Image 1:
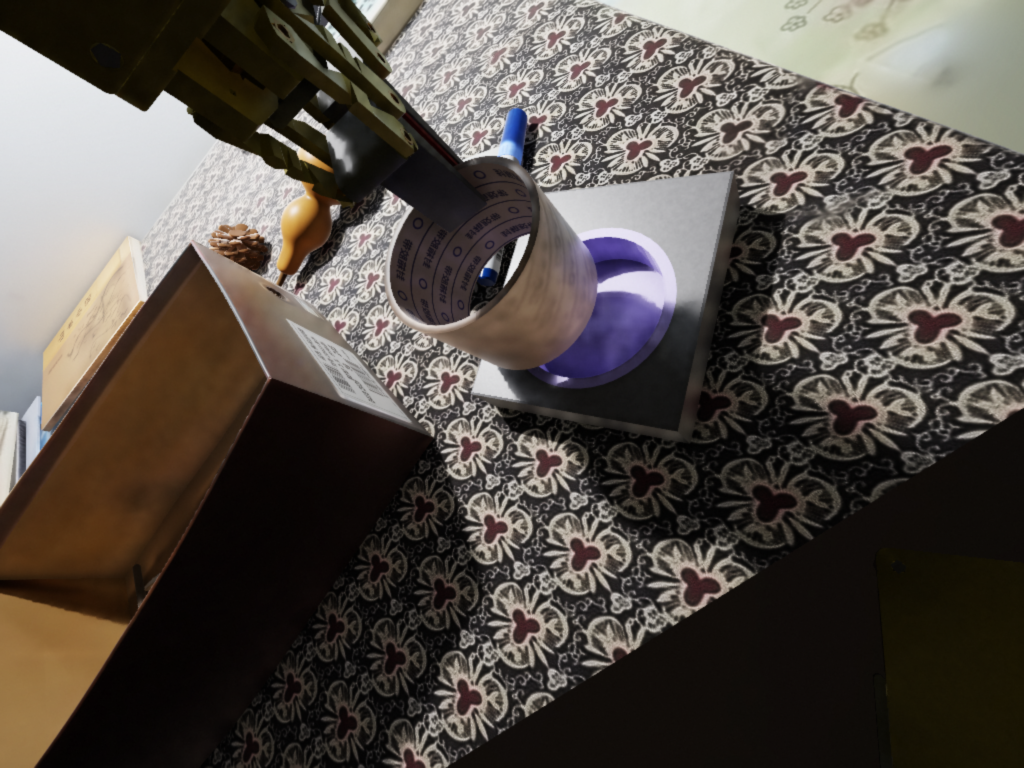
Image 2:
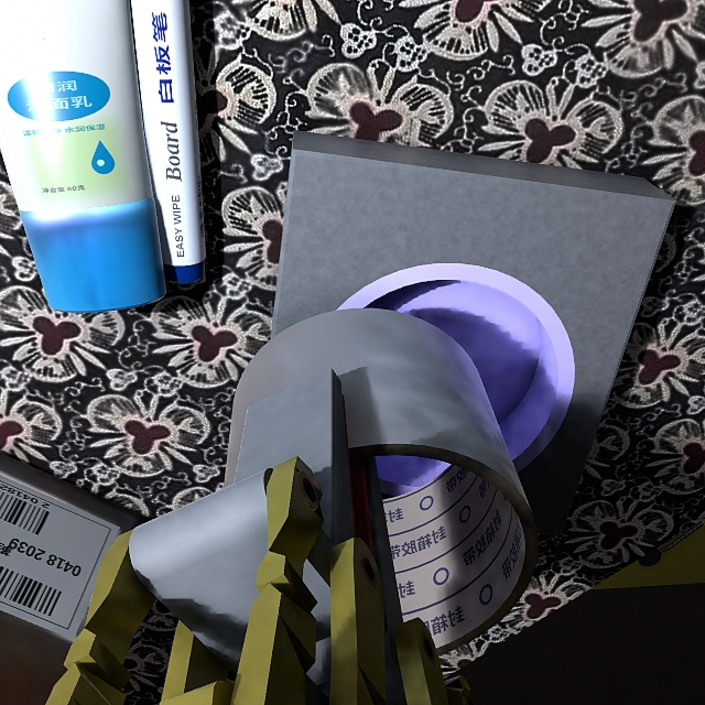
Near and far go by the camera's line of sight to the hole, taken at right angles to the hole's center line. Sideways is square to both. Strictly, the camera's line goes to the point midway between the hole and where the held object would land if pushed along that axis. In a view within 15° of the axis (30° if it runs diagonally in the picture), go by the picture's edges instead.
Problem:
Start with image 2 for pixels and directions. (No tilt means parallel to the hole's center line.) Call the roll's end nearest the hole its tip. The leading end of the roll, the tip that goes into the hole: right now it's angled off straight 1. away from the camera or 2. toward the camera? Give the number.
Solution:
2
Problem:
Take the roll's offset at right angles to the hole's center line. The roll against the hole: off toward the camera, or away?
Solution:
toward the camera
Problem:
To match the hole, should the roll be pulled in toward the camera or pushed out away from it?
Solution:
Pushed out
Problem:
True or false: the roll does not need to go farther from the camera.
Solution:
False
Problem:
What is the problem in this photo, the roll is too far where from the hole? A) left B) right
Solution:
A
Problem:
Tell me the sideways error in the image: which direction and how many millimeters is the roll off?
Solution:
Left, 26 mm
